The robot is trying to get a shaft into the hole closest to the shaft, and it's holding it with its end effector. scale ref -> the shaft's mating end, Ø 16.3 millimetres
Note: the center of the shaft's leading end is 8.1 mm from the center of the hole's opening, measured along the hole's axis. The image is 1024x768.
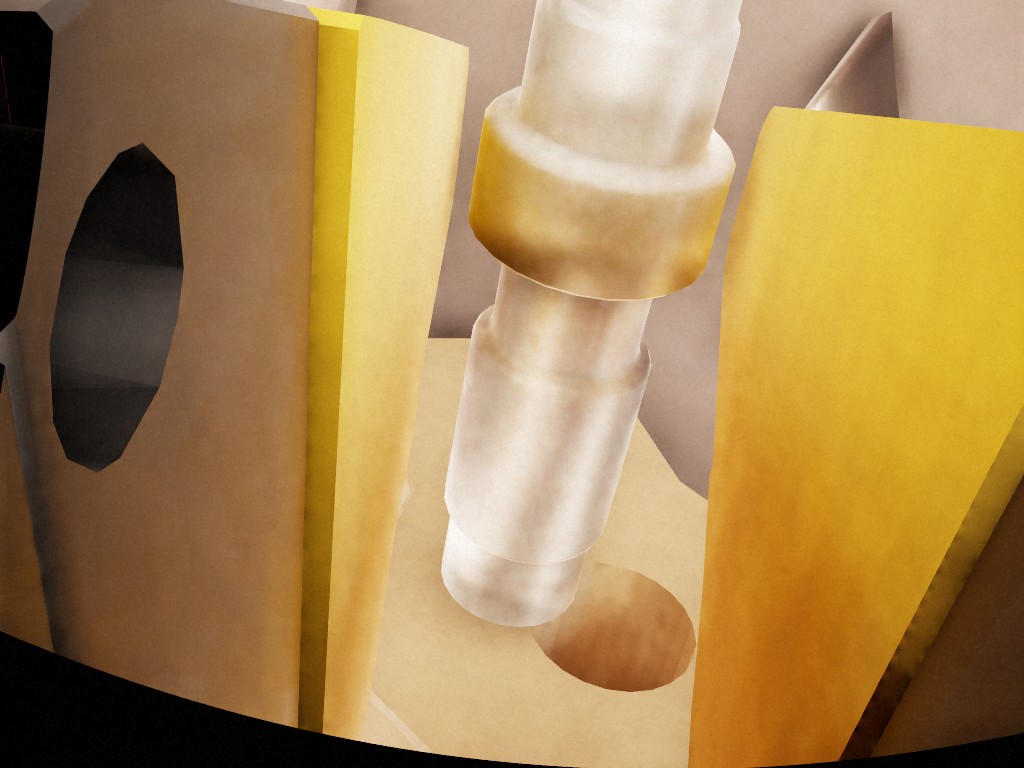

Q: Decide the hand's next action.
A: Shift the shaft 11.8 mm to the right and 6.6 mm away from the viewer. Then push it straight in.

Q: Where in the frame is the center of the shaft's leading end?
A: x=508, y=579

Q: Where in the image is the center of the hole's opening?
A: x=611, y=623

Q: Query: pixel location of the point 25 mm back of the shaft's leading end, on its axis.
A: x=554, y=384

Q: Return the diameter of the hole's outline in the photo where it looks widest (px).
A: 175 px

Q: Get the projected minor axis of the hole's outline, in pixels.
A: 121 px

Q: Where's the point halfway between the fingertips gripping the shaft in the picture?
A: x=599, y=173

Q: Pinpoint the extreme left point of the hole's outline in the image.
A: x=527, y=599

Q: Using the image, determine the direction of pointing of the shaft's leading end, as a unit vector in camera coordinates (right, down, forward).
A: [-0.17, 0.80, 0.57]

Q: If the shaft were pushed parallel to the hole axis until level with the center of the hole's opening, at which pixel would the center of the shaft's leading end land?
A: x=495, y=634

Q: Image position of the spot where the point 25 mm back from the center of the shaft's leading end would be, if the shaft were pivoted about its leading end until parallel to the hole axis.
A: x=553, y=379
